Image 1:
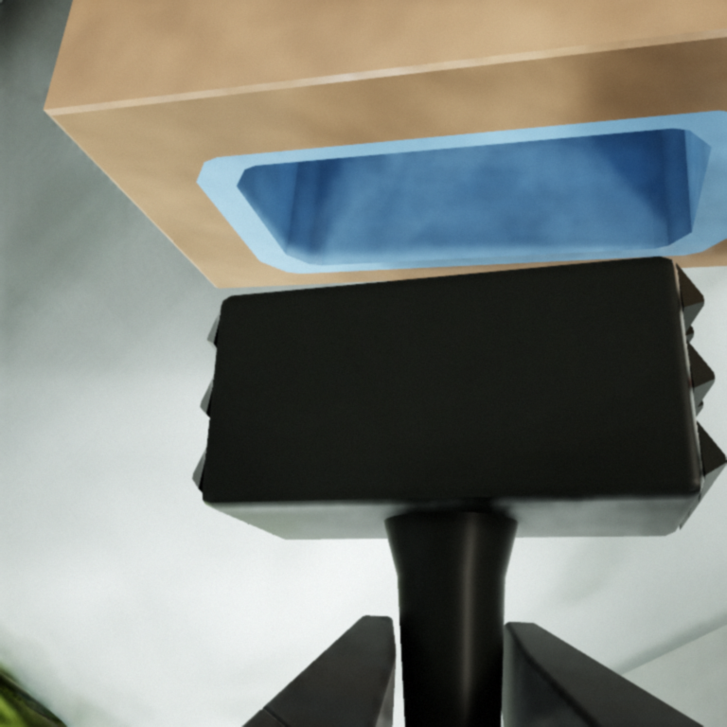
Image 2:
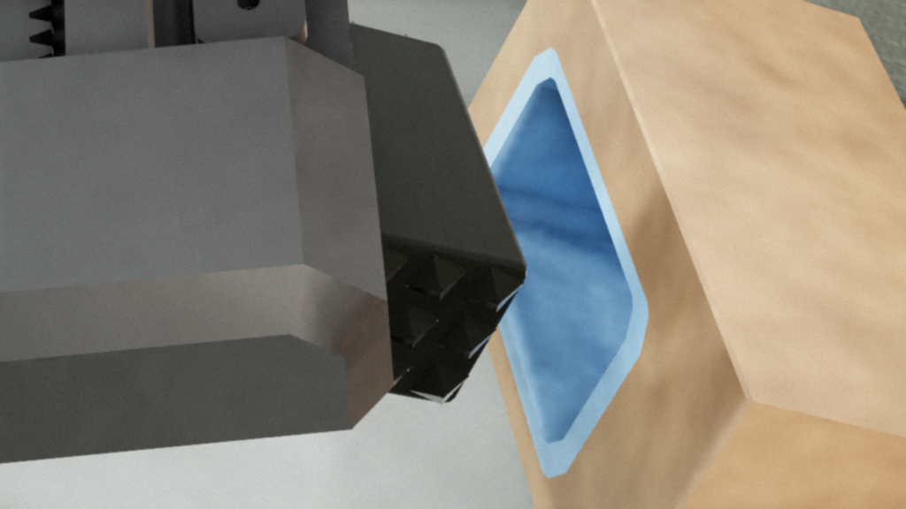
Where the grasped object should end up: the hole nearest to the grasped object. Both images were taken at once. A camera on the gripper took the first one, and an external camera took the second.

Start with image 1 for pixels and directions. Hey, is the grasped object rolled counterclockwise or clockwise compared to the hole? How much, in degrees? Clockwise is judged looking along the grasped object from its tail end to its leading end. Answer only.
0 degrees

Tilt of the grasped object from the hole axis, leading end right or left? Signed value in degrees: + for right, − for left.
-3

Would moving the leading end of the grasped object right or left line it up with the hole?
Right

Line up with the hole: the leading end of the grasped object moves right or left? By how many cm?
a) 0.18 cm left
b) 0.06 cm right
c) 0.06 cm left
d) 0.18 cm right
d

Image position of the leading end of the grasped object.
x=448, y=317

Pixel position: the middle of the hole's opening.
x=465, y=209

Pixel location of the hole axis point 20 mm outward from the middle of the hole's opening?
x=460, y=328

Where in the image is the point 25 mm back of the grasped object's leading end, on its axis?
x=450, y=486

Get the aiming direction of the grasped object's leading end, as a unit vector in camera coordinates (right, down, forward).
[0.03, -0.93, 0.36]

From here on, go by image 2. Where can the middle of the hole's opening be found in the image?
x=549, y=254

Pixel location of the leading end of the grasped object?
x=450, y=220

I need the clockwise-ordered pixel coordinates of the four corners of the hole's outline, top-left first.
x=548, y=63, x=639, y=316, x=549, y=460, x=471, y=200

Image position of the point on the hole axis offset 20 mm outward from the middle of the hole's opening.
x=442, y=227

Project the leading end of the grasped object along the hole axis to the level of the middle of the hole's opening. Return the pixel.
x=548, y=245

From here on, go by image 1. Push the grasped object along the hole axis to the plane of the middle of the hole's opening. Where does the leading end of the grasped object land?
x=453, y=208
